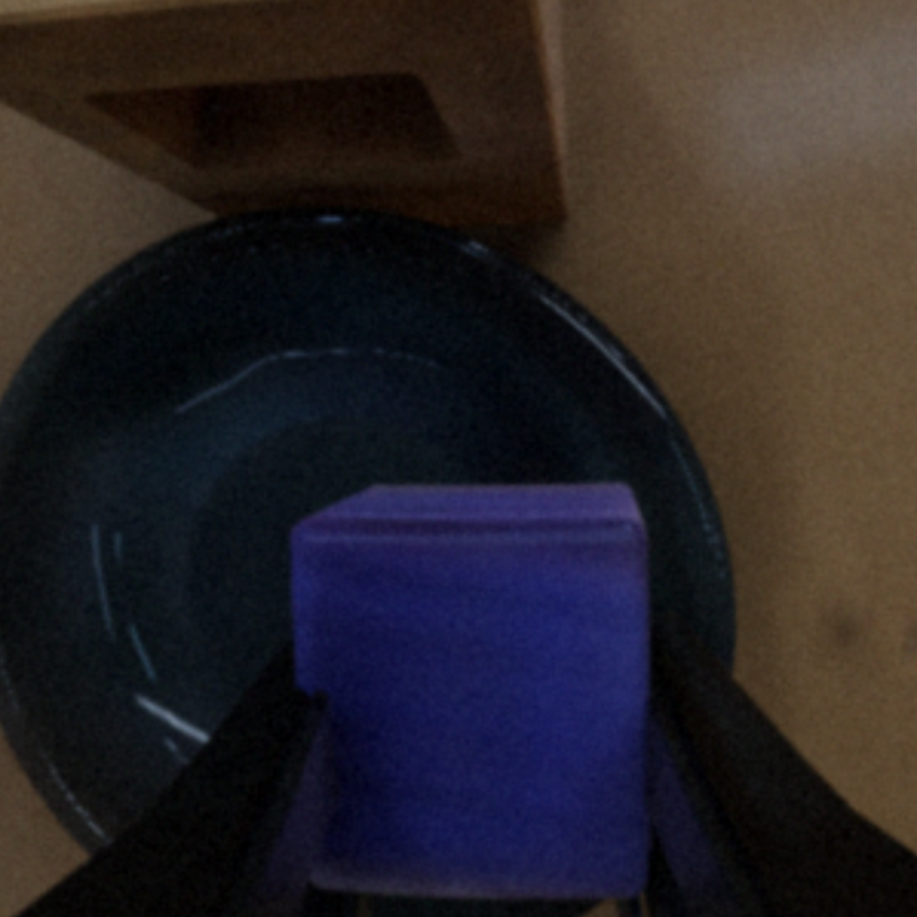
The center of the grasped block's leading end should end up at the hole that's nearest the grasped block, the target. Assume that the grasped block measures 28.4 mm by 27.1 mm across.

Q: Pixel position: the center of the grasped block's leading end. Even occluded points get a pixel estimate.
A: (482, 500)
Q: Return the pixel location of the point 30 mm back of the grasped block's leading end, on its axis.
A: (490, 818)
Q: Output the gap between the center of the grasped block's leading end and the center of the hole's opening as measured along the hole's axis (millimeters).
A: 33.1 mm
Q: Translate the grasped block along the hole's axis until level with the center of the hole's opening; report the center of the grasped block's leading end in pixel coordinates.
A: (473, 127)
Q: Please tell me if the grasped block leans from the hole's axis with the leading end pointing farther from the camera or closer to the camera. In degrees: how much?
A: Closer, 1 deg
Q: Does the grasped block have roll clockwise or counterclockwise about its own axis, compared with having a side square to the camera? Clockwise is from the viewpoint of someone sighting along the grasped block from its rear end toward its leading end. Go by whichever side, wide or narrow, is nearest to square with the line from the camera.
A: Counterclockwise
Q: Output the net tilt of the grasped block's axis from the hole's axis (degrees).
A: 1 deg
